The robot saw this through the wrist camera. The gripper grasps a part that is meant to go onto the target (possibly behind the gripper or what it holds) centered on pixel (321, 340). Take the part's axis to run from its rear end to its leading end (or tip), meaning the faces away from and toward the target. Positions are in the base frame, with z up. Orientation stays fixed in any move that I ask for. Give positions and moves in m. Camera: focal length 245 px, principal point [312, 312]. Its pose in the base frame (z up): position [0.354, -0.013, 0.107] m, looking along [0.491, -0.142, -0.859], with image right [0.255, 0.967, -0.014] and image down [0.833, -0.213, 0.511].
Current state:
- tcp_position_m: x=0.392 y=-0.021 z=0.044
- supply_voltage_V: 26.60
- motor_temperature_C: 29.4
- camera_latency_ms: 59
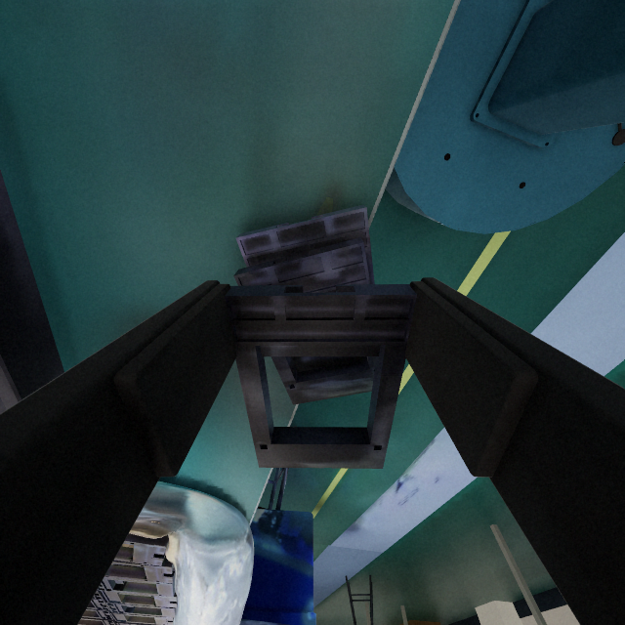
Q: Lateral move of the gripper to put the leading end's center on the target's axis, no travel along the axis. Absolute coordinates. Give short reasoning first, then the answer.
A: Now at x=0.392 y=-0.021 z=0.044
Move by x=0.000 y=0.001 z=0.000
x: 0.392 + 0.000 = 0.392
y: -0.021 + 0.001 = -0.020
z: 0.044 + 0.000 = 0.044
=> x=0.392 y=-0.020 z=0.044
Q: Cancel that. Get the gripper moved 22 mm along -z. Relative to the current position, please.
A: x=0.000 y=0.000 z=-0.022
